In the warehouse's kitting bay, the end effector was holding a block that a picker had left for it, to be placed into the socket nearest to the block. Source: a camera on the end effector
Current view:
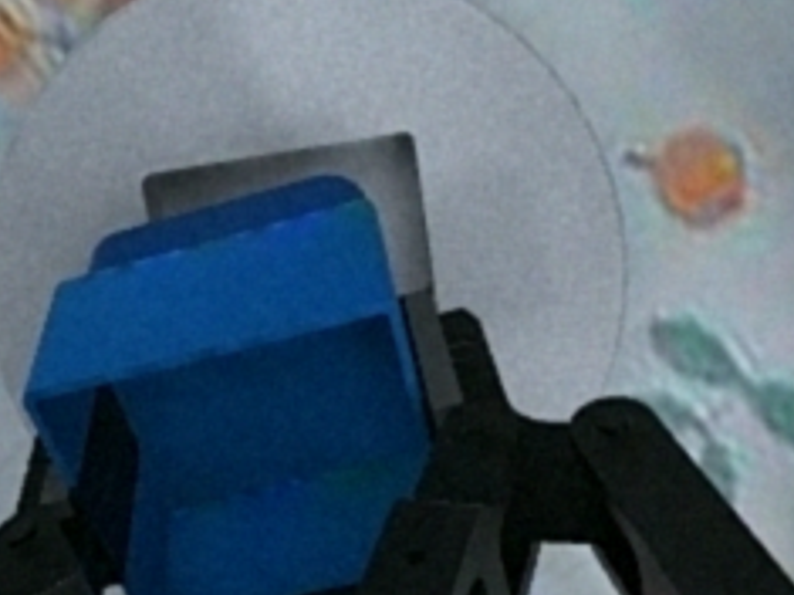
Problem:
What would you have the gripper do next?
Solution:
Tilt the block's back end 5.8° left and 21.8° up in the image, pivoting on its leading end. Turn it 6.2° clockwise, as seen from its back end. Move the block 7.3 mm right and 4.8 mm up in the image. Then slide it straight in.

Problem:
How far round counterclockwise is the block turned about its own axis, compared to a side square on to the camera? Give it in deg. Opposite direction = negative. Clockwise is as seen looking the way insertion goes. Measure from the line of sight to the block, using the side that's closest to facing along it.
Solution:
15.9
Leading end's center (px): (257, 322)
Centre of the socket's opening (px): (296, 289)
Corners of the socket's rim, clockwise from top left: (139, 175), (412, 129), (451, 401), (188, 437)
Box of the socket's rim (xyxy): [139, 129, 451, 437]
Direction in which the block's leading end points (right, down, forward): [-0.02, -0.53, 0.85]

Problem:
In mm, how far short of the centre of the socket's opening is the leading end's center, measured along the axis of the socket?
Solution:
Can't tell exactly from nearly end-on: probably 0 to 23 mm. A side view would help.
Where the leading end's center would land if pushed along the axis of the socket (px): (264, 310)
